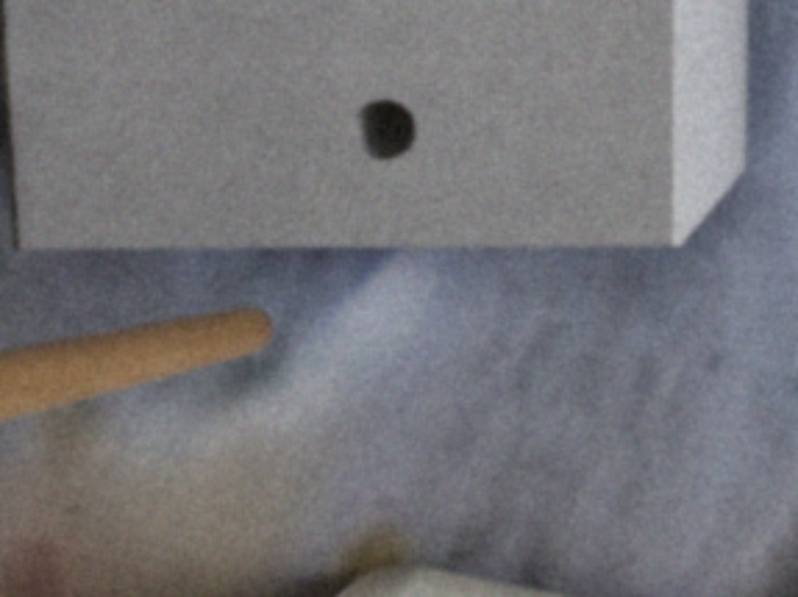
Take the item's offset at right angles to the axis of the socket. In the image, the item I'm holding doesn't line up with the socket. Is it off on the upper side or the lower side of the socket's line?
lower

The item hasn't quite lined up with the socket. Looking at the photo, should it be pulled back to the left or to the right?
It should be pulled back to the right.

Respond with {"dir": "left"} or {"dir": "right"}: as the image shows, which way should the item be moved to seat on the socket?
{"dir": "right"}

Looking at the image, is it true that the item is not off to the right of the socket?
Yes

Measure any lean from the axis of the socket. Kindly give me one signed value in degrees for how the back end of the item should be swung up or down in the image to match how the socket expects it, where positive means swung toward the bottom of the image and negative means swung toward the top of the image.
+10°

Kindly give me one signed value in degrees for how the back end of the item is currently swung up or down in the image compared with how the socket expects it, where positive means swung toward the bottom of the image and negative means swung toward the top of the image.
-10°

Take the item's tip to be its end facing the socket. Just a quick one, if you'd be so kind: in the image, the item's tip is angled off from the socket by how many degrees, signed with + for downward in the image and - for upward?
+10°

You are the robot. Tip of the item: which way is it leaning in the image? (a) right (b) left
a
